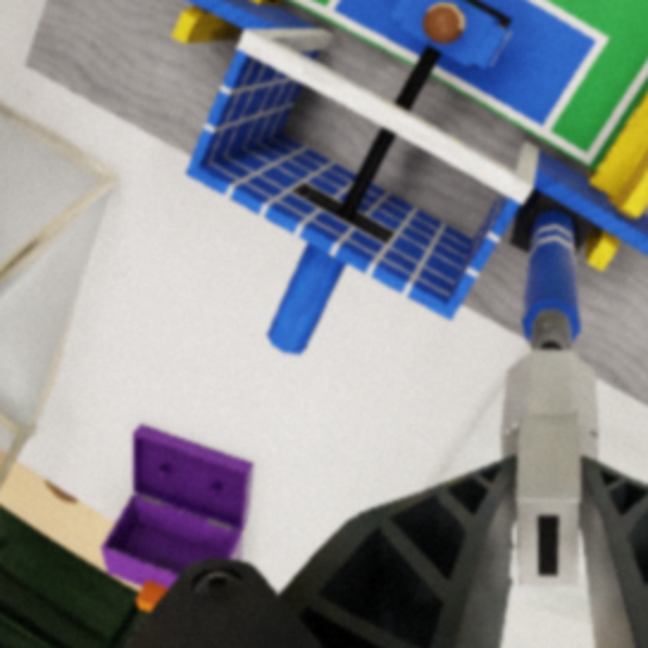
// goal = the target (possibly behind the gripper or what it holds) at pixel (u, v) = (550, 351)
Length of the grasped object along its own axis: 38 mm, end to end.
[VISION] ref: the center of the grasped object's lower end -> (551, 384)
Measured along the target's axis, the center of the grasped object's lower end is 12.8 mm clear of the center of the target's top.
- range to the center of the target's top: 14.4 cm
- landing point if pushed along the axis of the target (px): (551, 354)

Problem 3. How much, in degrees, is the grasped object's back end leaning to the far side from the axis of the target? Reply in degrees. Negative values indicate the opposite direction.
11

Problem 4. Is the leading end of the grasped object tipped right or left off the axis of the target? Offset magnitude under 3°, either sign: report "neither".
neither
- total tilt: 11°
